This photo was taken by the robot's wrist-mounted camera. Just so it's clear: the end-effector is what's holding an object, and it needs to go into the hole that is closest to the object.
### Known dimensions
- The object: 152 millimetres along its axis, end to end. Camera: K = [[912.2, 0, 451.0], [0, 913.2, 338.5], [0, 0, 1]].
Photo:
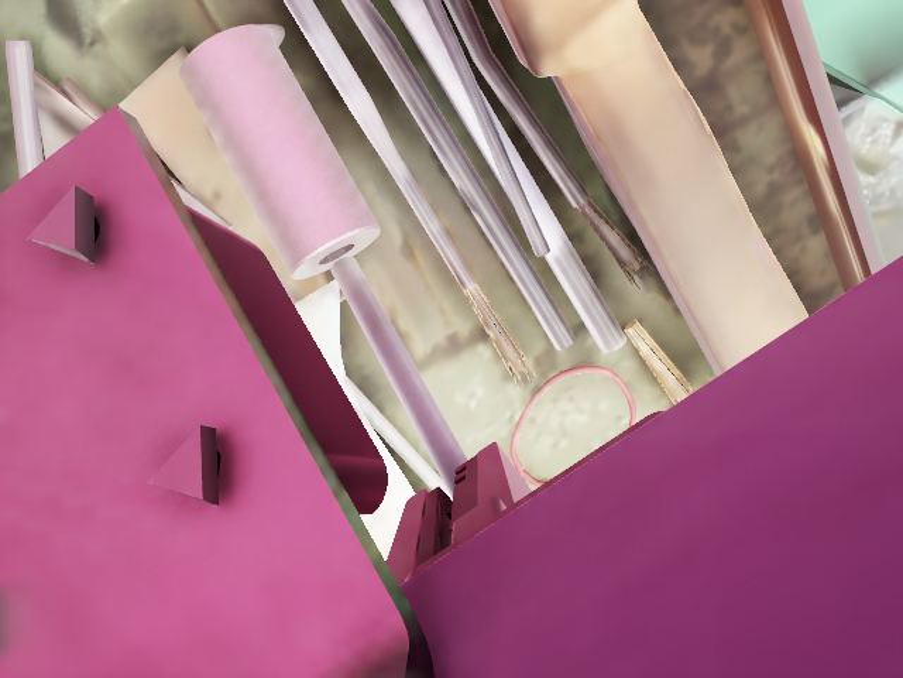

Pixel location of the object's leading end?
(343,265)
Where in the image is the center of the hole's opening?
(336,254)
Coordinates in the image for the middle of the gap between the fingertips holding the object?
(480,512)
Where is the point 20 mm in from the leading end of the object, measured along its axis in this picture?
(392,353)
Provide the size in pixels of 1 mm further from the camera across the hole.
1.1
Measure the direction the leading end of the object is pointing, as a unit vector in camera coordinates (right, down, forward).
[-0.46, -0.77, 0.44]
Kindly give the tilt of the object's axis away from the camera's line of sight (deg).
56
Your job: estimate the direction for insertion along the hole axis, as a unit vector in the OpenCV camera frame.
[-0.49, -0.87, 0.06]
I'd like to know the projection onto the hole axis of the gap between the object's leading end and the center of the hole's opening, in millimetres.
3
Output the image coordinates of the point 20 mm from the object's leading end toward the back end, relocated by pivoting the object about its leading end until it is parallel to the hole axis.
(398,364)
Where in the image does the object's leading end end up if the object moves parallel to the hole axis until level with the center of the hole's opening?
(336,253)
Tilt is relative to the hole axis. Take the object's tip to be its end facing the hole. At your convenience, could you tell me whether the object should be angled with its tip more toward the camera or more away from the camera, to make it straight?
Toward
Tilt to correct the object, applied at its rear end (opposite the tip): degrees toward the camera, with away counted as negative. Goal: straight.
-23°
